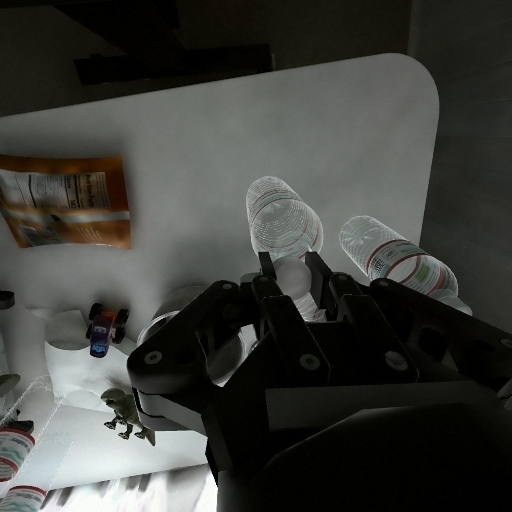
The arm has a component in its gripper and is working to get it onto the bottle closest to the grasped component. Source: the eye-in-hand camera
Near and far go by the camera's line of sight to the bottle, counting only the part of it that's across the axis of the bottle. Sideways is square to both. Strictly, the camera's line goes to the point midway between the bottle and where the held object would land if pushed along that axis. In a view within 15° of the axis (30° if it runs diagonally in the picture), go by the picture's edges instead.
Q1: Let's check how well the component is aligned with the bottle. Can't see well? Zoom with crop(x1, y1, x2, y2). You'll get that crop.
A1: crop(200, 200, 320, 320)
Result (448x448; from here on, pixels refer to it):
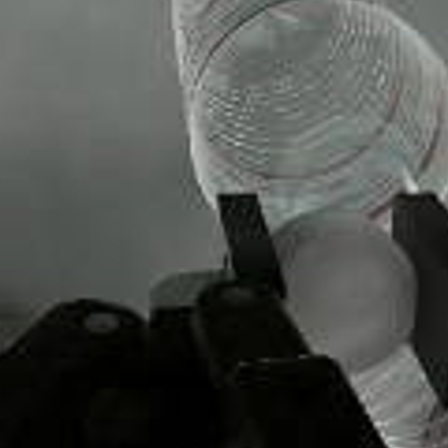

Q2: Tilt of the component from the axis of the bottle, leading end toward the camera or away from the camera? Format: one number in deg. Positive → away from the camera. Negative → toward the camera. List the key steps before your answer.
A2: If it were straight, the component would be seen about 33° from end-on
It's seen about 22° from end-on
Its back end leans 33 - 22 = 11° toward the camera, so its leading end points away from the camera
Final answer: 11

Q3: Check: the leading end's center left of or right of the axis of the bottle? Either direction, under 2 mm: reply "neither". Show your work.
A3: Leading end at [328, 284], bottle at [356, 204]
Gap along the axis ≈ 25.7 mm
Pushed straight on, it lands at [304, 217]
Its miss has a component of 53.5 px left
Scale that way ≈ 5.03 px/mm
Offset = 53.5 / 5.03 = 10.6 mm
Final answer: Left

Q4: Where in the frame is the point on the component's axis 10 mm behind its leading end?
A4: [340, 303]

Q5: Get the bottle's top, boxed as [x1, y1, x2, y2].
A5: [287, 139, 425, 264]

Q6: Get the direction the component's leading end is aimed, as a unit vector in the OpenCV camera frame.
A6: [-0.07, -0.24, 0.97]

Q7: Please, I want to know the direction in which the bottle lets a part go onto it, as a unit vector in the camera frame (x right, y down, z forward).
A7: [-0.08, -0.44, 0.89]

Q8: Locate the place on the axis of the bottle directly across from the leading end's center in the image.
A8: [388, 269]
